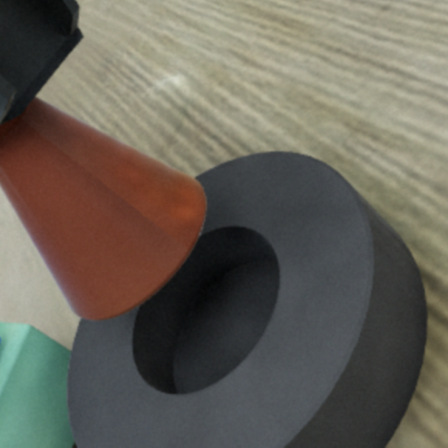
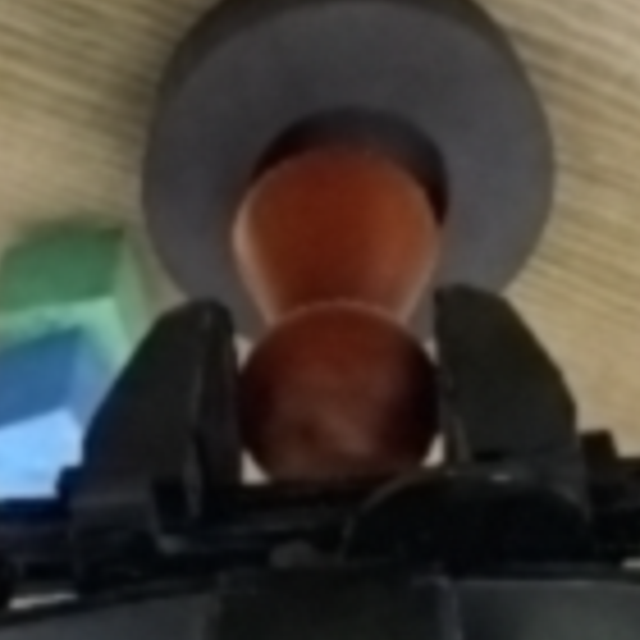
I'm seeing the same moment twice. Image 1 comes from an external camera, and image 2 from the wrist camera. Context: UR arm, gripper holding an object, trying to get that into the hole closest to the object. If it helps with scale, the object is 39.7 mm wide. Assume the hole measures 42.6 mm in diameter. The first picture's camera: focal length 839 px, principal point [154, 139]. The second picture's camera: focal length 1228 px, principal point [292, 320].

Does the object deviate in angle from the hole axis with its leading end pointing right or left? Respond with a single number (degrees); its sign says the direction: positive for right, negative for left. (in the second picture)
+3
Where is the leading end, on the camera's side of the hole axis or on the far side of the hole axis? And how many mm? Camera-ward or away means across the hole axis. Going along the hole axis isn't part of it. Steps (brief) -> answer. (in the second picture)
The second picture: leading end at [335, 240], hole at [349, 198]
The first picture: leading end at [138, 247], hole at [202, 305]
Let g be the gap along the axis, d the offset away from the second picture's camera, and s the offset to the right in the second picture
s ≈ -3.9 mm
In the second picture it looks 7.7 mm out along the axis: 0.51 g + 0.86 d + 0.01 s = 7.7
In the first picture it looks 18.9 mm out along the axis: 0.77 g - 0.25 d - 0.59 s = 18.9
Solving: g = 20.5 mm, d = -3.2 mm
So: Camera's side, 3.2 mm
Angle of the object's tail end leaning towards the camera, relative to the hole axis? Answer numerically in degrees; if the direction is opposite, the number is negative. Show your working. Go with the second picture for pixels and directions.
Leading end at [335, 240]
50 mm back along its center line: [338, 380]
If it were straight, that would be at [356, 405]
The difference has a component of 25.8 px towards the camera
At about 4.75 px/mm, that's 25.8 / 4.75 = 5.4 mm
Its tail end leans asin(5.4 / 50) = 6° that way, so its leading end points away from the camera
So: +6
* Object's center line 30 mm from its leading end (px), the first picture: [46, 160]
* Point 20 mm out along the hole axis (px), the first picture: [145, 262]
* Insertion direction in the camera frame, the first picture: [0.64, 0.58, 0.50]
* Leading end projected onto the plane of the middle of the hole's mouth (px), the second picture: [329, 187]
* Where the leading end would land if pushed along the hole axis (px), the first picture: [195, 292]
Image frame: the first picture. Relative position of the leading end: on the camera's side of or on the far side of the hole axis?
Far side
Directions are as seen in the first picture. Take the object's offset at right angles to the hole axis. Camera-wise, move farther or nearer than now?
Nearer
